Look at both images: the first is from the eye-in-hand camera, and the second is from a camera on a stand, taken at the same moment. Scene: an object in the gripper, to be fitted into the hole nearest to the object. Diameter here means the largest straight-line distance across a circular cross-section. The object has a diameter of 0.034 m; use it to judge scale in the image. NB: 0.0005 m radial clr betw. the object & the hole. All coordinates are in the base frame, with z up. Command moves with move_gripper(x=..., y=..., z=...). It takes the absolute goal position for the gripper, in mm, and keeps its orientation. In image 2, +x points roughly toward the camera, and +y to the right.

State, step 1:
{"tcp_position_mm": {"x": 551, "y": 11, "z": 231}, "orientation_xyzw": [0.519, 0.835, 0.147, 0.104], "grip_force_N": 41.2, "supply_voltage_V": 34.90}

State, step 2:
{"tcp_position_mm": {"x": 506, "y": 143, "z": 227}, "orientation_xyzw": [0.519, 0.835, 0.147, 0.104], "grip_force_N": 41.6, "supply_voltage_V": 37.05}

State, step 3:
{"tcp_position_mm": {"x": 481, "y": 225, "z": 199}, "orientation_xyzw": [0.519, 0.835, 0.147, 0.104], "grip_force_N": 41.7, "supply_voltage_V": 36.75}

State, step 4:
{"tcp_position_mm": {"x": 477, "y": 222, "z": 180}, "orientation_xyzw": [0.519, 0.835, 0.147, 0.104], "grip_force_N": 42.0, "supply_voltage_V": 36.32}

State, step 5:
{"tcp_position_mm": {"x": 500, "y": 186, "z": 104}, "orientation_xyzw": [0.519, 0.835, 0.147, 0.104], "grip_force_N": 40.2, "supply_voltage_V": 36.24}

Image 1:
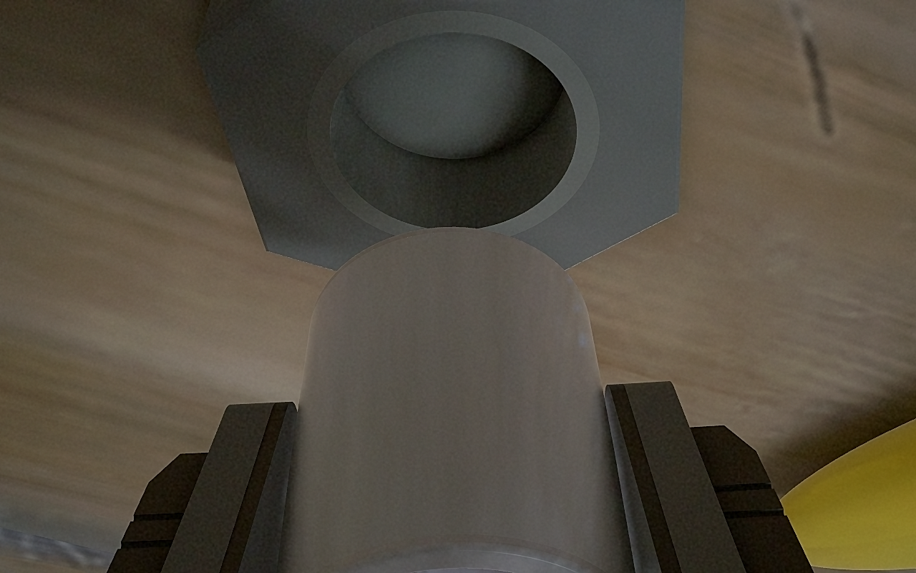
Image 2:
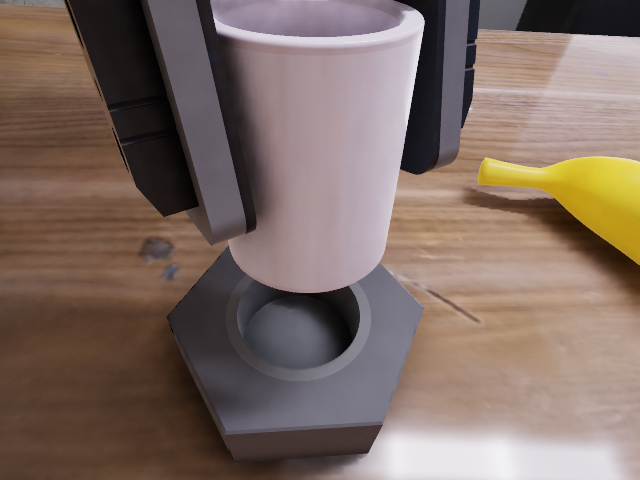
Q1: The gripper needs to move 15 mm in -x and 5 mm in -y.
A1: move_gripper(x=485, y=181, z=104)
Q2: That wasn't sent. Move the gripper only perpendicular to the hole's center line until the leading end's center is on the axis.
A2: move_gripper(x=497, y=185, z=104)
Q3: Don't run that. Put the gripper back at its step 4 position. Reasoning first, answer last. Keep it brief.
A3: Now at {"x": 500, "y": 186, "z": 104}
Move by {"x": -23, "y": 36, "z": 76}
x: 500 - 23 = 477
y: 186 + 36 = 222
z: 104 + 76 = 180
Answer: move_gripper(x=477, y=222, z=180)
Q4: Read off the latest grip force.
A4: 40.2 N
